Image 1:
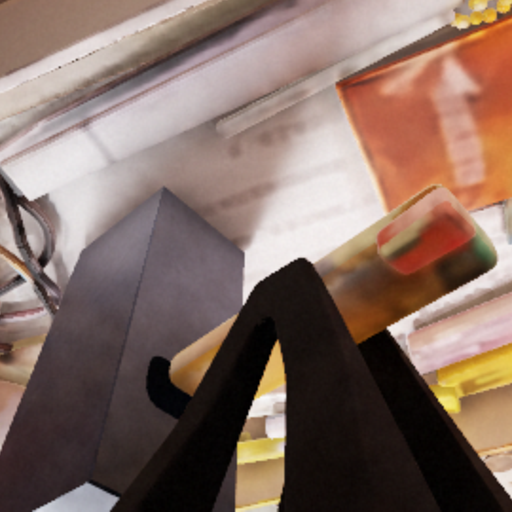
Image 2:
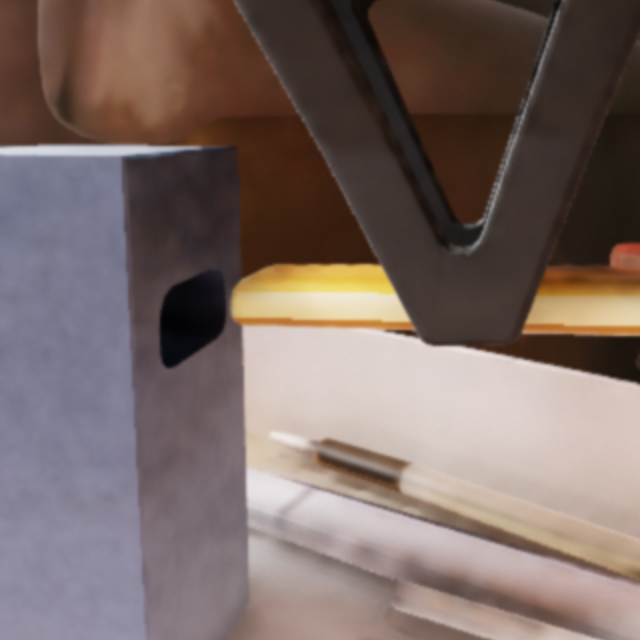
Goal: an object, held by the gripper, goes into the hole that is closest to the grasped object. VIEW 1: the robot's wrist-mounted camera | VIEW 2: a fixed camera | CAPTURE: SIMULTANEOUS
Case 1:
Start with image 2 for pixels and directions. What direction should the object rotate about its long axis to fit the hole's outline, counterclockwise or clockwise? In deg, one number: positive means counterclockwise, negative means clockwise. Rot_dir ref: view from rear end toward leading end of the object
+2
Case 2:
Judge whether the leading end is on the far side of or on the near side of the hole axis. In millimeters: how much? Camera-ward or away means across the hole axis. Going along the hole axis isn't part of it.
2.4 mm to the far side
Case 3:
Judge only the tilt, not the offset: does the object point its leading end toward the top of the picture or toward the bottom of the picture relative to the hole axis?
Down
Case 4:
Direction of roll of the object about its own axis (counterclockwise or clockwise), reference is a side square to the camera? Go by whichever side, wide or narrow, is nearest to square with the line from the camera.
Counterclockwise
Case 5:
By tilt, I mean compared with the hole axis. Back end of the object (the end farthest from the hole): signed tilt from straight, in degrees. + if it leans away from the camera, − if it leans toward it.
3°
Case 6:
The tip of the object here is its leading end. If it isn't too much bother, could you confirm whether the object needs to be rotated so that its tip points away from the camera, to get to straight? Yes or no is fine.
Yes
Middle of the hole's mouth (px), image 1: (184, 396)
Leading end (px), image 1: (196, 389)
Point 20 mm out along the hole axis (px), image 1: (242, 363)
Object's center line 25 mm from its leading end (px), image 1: (269, 345)
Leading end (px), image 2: (245, 294)
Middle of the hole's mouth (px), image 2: (195, 314)
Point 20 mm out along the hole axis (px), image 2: (303, 322)
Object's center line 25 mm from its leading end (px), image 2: (385, 295)
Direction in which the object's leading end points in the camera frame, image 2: [-0.97, 0.01, 0.22]
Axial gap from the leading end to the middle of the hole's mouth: 8.2 mm
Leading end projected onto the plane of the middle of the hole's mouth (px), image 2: (203, 291)
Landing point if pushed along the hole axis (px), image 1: (173, 403)
